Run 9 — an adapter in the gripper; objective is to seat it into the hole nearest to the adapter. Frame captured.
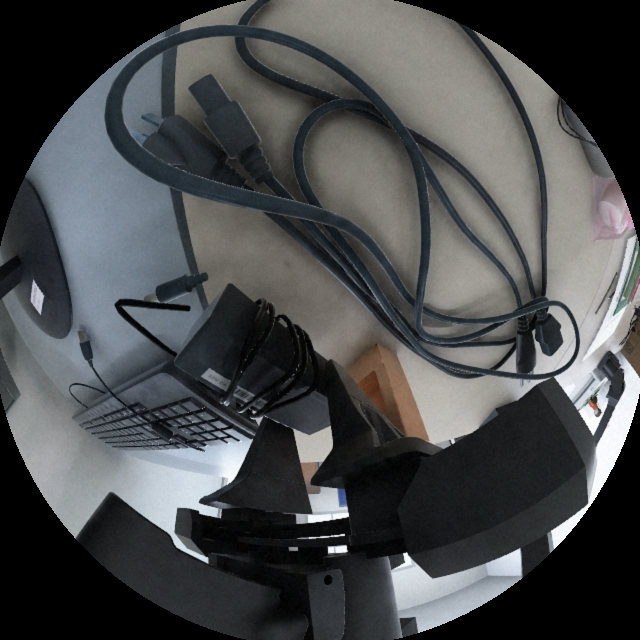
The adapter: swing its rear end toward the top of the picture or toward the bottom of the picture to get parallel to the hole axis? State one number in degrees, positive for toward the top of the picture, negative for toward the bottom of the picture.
-8

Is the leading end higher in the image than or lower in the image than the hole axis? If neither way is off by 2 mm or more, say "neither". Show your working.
Leading end at (329, 406), hole at (359, 403)
Gap along the axis ≈ 22.7 mm
Pushed straight in, it lands at (355, 414)
Its miss has a component of 11.8 px toward the bottom of the picture
Scale that way ≈ 1.44 px/mm
Offset = 11.8 / 1.44 = 8.2 mm
Final answer: Lower

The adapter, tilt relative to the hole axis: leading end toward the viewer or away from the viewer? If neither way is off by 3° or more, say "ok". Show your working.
If it were straight, the adapter would be seen about 57° from end-on
It's seen about 46° from end-on
Its rear end leans 57 - 46 = 11° toward the viewer, so its leading end points away from the viewer
Final answer: Away
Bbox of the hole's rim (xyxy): [339, 369, 386, 435]
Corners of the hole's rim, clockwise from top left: (339, 398), (374, 369), (386, 408), (344, 435)
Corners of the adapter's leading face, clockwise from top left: (306, 399), (348, 374), (357, 413), (309, 436)
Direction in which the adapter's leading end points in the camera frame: [0.65, 0.58, 0.49]
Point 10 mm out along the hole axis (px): (348, 399)
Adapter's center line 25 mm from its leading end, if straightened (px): (294, 394)
